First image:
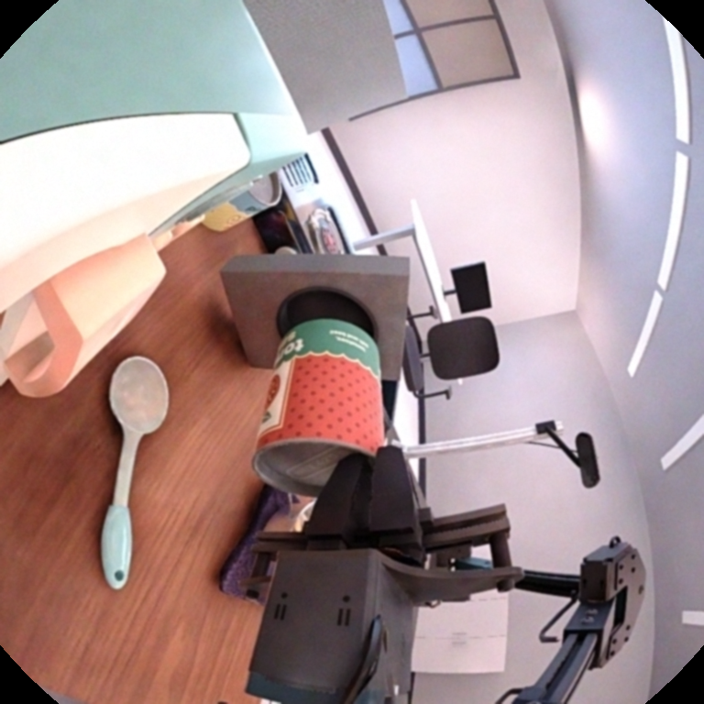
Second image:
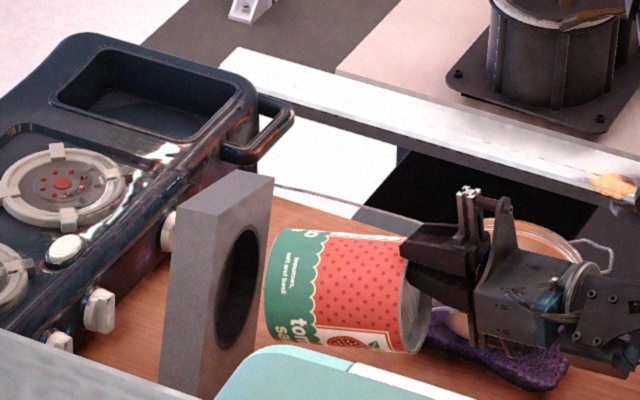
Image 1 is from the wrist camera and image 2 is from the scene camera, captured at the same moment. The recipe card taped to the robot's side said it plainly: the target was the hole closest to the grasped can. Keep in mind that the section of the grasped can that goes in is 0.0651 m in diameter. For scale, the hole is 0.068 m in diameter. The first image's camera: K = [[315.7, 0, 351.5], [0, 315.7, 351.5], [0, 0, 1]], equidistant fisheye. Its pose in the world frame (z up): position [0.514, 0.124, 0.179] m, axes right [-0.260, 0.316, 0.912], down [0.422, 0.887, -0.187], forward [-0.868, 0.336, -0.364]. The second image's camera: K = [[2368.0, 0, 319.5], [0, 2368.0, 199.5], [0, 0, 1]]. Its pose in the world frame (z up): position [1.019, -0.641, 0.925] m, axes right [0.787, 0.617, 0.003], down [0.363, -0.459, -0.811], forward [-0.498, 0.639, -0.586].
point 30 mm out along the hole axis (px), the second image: [286, 298]
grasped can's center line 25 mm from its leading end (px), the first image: [325, 388]
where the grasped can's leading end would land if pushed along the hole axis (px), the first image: [335, 332]
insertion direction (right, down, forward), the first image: [0.15, -0.68, 0.72]
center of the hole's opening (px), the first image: [325, 331]
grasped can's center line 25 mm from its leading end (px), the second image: [323, 288]
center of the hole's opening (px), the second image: [237, 287]
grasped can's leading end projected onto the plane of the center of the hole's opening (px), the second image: [239, 275]

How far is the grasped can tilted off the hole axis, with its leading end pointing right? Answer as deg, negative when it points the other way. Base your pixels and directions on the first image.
-7

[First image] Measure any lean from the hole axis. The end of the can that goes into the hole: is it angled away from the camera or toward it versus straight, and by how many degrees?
Away from the camera, 3°

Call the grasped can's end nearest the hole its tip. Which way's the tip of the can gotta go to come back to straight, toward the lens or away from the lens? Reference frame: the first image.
Toward
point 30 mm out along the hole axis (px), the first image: [316, 360]
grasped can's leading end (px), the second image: [281, 284]
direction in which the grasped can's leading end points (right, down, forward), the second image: [-0.95, -0.07, 0.31]
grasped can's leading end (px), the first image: [328, 358]

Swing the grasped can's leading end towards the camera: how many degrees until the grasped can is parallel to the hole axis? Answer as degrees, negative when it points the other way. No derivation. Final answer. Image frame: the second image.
+3
